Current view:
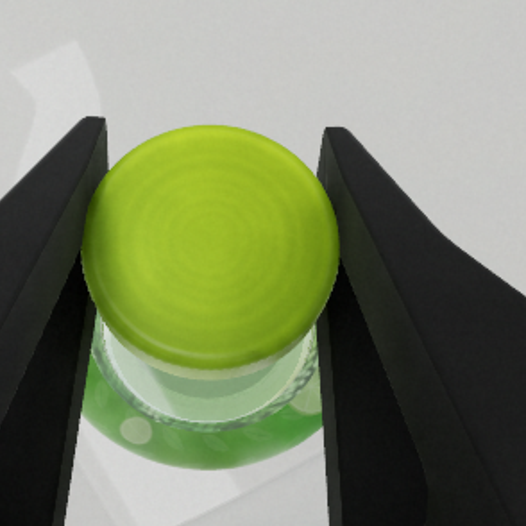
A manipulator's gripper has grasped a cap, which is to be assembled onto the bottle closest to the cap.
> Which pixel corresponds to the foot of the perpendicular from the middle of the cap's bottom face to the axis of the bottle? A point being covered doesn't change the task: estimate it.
(207, 333)
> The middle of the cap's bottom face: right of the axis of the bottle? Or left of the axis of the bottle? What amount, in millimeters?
0 mm
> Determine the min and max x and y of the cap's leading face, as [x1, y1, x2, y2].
[88, 150, 330, 379]
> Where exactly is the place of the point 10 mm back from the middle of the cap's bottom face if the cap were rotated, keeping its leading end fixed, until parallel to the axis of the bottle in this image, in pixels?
(209, 262)
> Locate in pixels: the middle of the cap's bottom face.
(209, 262)
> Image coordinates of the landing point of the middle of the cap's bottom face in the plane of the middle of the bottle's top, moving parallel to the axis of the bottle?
(209, 261)
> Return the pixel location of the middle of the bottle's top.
(207, 329)
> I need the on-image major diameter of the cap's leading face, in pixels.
243 px
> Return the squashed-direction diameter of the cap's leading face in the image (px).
229 px
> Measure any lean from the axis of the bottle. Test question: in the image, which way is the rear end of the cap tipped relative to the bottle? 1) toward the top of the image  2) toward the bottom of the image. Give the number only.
1
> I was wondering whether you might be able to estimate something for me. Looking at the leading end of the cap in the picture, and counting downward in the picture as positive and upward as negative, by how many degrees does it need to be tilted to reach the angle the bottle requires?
-12.6°
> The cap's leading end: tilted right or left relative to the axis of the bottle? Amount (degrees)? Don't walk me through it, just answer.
Left, 0.6°
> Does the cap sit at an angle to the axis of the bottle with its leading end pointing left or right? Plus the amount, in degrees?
Left, 0.6°
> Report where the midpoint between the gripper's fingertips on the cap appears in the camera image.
(213, 157)
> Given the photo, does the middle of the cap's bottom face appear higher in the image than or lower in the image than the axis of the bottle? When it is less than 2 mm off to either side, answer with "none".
Higher
